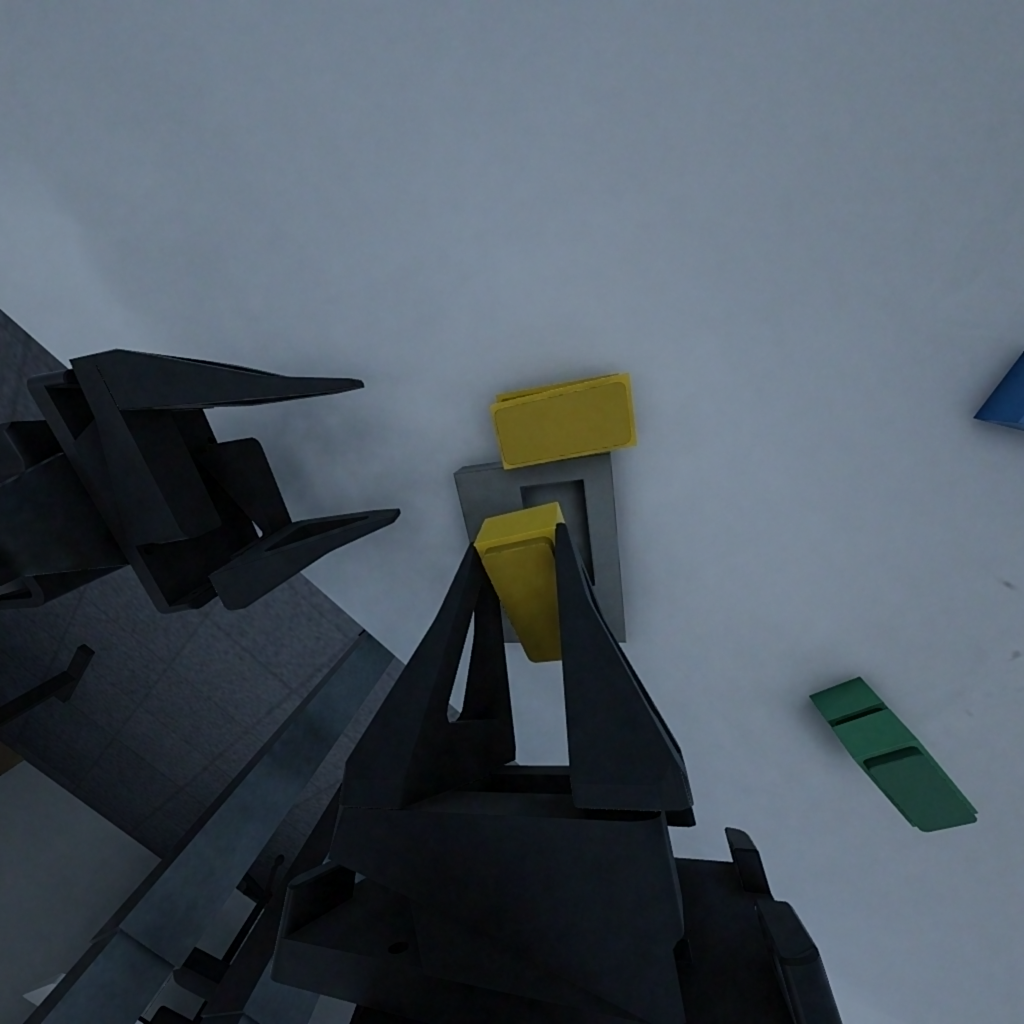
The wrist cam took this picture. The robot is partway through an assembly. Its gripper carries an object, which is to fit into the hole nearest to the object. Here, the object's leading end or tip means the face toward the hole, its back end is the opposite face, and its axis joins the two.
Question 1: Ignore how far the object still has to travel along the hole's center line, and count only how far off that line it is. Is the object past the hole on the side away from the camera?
No

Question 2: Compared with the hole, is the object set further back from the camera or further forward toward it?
Further forward

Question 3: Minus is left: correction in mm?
4.1 mm

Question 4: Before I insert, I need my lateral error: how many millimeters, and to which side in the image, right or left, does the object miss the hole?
4.1 mm, left

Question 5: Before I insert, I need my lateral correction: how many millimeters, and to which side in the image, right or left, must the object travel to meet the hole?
4.1 mm, right

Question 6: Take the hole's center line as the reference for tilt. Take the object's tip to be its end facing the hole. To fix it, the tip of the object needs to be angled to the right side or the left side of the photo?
It needs to be angled to the right side.

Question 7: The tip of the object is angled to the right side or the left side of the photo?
It is angled to the left side.

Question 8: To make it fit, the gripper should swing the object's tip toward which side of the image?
Right

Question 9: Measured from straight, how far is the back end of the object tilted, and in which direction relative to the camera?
8°, away from the camera

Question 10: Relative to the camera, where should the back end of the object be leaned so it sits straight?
Toward the camera

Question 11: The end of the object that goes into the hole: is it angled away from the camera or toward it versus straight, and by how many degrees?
Toward the camera, 8°

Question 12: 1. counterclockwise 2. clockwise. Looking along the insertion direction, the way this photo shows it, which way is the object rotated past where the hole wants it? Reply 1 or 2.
1
